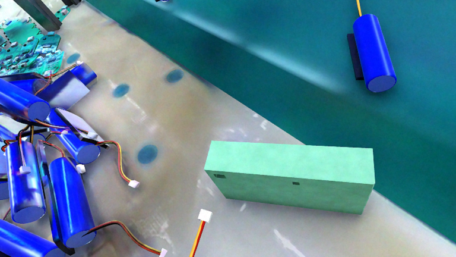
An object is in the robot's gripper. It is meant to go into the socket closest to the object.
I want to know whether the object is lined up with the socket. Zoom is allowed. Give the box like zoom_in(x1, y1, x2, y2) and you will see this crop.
zoom_in(140, 127, 270, 257)
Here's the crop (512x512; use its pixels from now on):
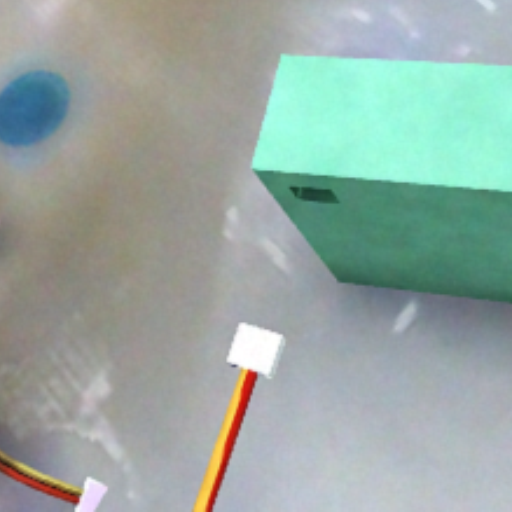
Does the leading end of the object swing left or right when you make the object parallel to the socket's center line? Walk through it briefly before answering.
Leading end at (264, 330)
10 mm back along its center line: (235, 409)
If it were straight, that would be at (244, 412)
The difference has a component of 9.2 px left
At about 8.22 px/mm, that's 9.2 / 8.22 = 1.1 mm
Its rear end leans asin(1.1 / 10) = 6° that way, so its leading end points right
Answer: left
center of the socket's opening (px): (314, 195)
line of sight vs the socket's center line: 69°
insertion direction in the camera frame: [0.20, -0.84, 0.51]
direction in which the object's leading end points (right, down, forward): [0.31, -0.81, 0.49]
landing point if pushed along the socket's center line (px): (299, 184)
